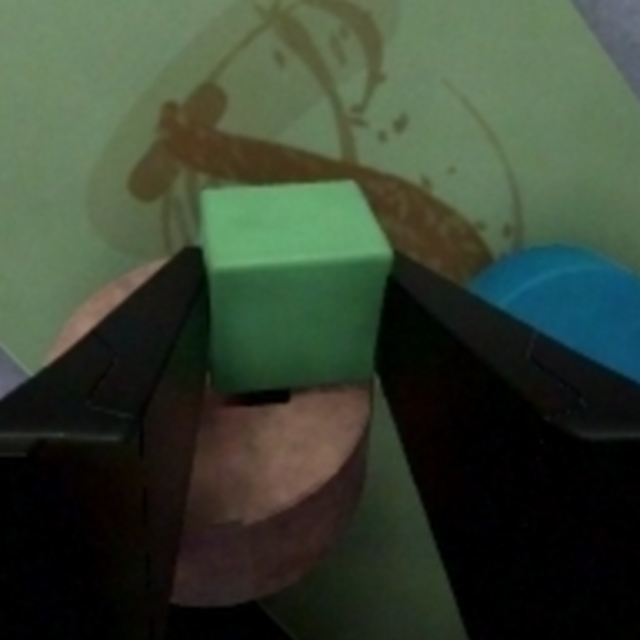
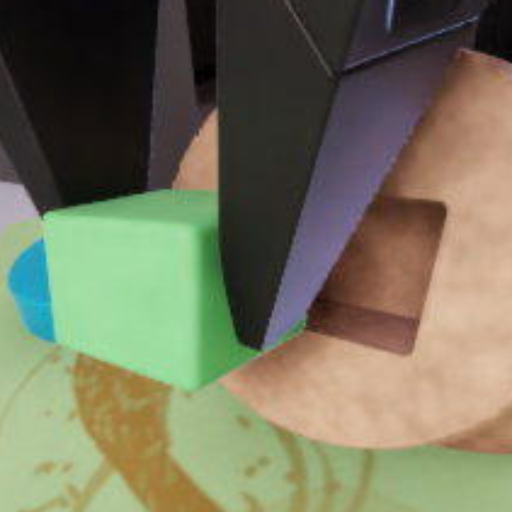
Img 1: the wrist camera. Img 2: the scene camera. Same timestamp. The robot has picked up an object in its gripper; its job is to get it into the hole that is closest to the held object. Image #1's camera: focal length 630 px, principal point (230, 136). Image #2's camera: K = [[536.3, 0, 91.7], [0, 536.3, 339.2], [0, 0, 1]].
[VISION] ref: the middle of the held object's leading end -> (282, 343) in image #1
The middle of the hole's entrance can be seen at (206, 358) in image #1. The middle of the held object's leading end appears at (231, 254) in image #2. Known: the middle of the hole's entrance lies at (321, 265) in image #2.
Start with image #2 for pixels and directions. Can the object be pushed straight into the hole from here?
No. Tilt the object's back end 3° toward the camera, pivoting on its leading end. Turn it 4° clockwise, as seen from its back end. Shift the object 6 mm down in the image and 12 mm toward the camera. Then guide it straight in.
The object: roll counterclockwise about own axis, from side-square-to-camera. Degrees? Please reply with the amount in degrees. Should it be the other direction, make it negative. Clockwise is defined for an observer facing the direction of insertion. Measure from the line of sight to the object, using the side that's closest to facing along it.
-22
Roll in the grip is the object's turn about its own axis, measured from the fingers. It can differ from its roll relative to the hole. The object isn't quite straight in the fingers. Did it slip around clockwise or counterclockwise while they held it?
It slipped around counterclockwise, 6 degrees.
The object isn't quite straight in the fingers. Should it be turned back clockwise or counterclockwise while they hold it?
It should be turned back clockwise, 6 degrees.
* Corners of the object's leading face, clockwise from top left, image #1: (201, 308), (342, 297), (375, 383), (211, 398)
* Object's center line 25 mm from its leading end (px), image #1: (290, 227)
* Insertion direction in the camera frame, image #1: [0.05, 0.86, 0.50]
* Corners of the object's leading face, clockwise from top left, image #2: (165, 188), (319, 192), (309, 331), (168, 300)
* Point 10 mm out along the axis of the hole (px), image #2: (289, 280)
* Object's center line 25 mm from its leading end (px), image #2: (119, 293)
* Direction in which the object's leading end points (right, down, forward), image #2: [0.74, -0.29, 0.60]
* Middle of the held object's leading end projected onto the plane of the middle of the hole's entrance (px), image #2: (237, 252)
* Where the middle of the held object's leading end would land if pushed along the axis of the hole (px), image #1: (283, 350)
